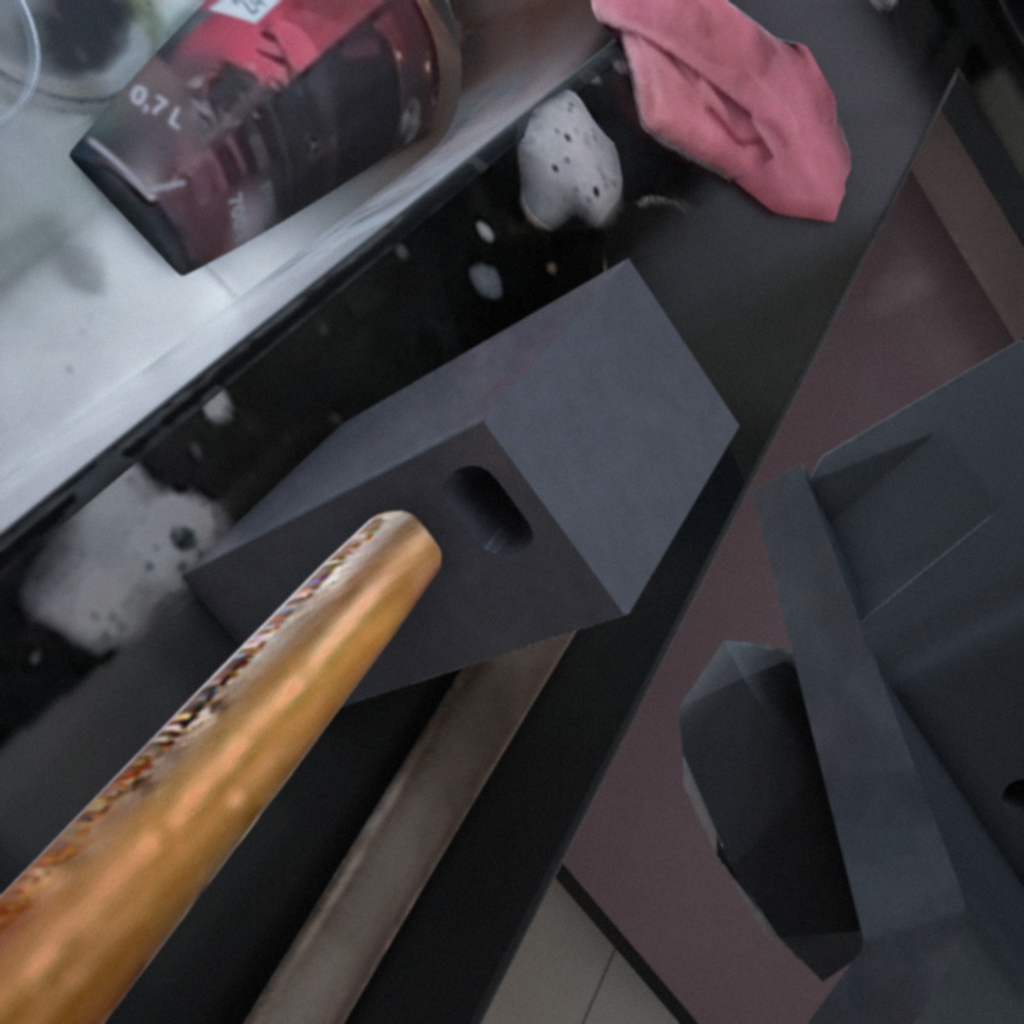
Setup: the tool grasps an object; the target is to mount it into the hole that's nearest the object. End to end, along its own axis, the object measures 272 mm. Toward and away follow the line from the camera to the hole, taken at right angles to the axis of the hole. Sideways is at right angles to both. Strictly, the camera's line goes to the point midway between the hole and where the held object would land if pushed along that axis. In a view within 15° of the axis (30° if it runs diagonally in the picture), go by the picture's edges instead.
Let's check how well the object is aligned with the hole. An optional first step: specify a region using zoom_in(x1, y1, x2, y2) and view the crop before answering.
zoom_in(110, 360, 600, 850)
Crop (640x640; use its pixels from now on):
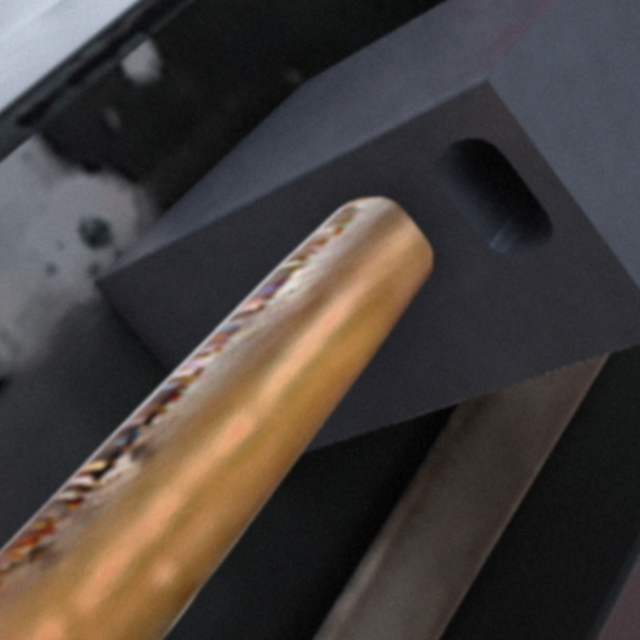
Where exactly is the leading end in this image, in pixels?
(392, 232)
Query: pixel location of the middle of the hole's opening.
(492, 198)
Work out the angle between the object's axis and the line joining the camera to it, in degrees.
50°
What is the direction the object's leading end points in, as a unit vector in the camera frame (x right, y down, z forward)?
[0.44, -0.57, 0.70]
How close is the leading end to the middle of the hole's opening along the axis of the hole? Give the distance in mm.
9.5 mm
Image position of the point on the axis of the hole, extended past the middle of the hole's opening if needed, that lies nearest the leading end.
(450, 250)
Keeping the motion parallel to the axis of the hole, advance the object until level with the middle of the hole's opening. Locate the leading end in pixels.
(435, 182)
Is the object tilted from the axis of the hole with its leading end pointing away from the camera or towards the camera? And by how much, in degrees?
Towards, 1°
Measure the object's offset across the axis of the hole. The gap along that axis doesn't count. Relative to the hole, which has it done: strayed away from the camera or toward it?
away
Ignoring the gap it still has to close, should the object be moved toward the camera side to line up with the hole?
Yes
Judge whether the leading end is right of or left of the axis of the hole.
Left
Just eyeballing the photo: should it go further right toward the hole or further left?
It should go further right.
